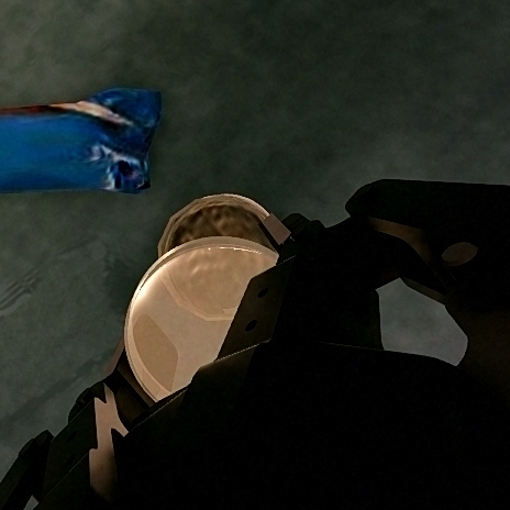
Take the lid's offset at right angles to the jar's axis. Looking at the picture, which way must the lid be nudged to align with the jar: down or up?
Up
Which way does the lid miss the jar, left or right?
right
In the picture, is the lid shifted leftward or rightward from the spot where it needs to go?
It's shifted rightward.
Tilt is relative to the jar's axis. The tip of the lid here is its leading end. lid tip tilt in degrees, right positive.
-9
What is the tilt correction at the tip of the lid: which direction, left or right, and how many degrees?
Right, 9°
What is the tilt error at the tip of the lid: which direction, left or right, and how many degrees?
Left, 9°
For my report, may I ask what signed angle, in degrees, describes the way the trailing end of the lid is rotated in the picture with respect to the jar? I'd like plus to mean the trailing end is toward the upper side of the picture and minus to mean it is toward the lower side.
-11°
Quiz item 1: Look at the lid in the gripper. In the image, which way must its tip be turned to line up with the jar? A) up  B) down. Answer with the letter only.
B
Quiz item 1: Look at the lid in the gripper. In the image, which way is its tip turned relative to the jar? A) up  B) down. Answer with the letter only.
A
